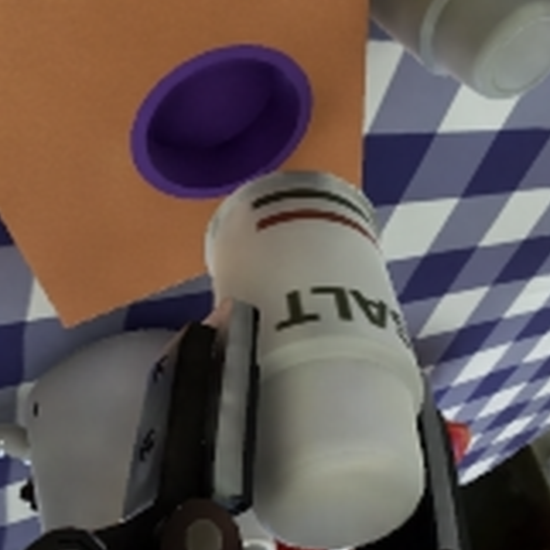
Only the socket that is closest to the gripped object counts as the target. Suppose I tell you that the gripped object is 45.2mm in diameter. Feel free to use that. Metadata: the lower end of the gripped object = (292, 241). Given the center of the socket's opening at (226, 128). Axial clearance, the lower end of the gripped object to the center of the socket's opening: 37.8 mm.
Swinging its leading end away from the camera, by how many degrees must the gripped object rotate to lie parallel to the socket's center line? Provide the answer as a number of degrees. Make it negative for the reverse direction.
-18

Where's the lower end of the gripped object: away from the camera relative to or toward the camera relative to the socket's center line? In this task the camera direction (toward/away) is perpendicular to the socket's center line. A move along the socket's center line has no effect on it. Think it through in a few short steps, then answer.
Leading end at (292, 241), socket at (226, 128)
Gap along the axis ≈ 37.8 mm
Pushed straight in, it lands at (240, 150)
Its miss has a component of 25.4 px away from the camera
Scale that way ≈ 2.43 px/mm
Offset = 25.4 / 2.43 = 10.5 mm
Answer: Away

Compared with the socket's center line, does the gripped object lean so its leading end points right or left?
Right

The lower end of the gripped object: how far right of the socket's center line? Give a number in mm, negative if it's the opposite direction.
0.3
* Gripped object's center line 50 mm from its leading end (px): (323, 403)
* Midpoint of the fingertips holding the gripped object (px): (308, 346)
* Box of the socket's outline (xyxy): [145, 59, 299, 189]
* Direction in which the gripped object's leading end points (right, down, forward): [-0.12, -0.51, 0.85]
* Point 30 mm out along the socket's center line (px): (267, 199)
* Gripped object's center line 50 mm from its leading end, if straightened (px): (392, 414)
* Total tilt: 22 degrees
